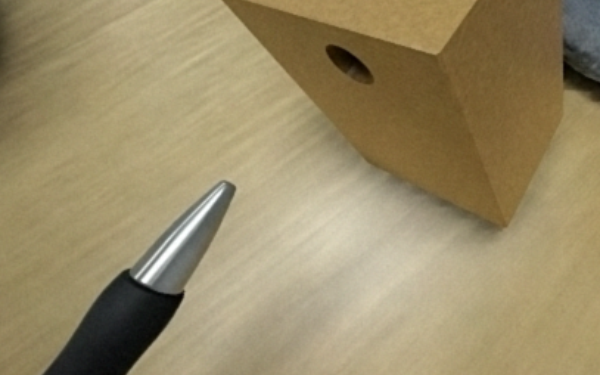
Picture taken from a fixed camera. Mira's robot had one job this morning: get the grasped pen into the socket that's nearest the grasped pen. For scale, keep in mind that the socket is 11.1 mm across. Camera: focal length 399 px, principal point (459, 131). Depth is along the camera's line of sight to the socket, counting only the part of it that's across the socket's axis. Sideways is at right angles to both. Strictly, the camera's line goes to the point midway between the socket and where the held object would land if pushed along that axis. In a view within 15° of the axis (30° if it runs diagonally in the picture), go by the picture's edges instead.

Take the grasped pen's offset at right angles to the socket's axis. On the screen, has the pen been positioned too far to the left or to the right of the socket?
It has been positioned too far to the left.
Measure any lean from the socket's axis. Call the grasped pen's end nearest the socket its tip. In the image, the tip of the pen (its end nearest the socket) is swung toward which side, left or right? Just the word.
left
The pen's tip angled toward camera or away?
toward
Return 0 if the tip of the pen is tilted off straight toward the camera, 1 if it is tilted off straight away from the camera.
0
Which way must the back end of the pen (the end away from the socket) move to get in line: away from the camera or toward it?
Toward it
